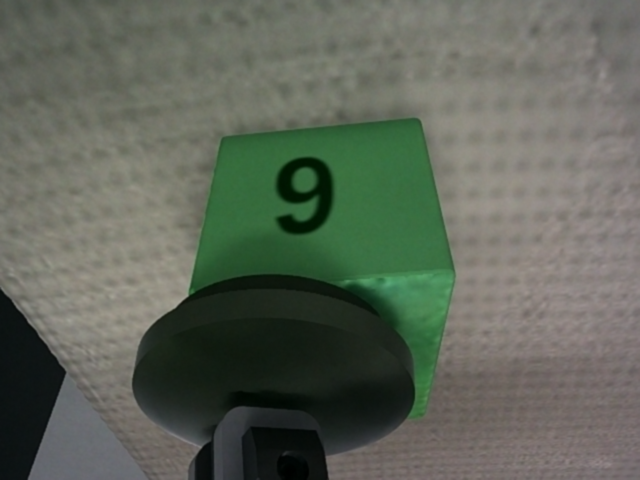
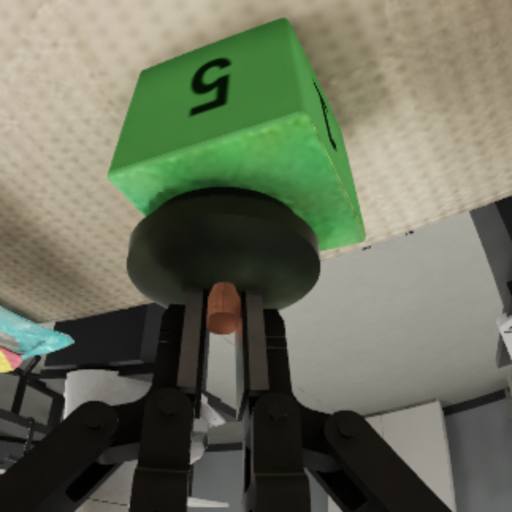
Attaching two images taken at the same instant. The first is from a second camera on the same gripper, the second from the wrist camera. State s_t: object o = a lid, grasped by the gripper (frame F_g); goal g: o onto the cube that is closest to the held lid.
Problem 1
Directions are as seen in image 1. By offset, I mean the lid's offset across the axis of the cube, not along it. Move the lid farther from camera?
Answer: Yes

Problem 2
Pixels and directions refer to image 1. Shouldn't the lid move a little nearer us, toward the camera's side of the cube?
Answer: No

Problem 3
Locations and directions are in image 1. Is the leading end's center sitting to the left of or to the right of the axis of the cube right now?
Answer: left

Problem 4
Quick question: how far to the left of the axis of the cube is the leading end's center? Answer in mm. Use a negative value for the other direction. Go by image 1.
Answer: 10
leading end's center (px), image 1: (278, 347)
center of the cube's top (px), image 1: (315, 366)
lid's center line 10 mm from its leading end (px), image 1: (276, 382)
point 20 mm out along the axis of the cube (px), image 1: (315, 436)
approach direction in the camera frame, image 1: [0.00, -0.71, 0.71]
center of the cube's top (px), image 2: (245, 213)
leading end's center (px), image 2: (224, 240)
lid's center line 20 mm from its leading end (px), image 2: (222, 289)
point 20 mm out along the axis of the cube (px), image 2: (245, 263)
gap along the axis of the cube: 2 mm
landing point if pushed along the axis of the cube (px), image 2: (224, 236)
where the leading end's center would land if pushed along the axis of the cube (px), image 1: (278, 341)

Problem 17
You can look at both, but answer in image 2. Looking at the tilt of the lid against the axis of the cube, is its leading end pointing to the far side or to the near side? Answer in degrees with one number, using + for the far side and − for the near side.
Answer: 0
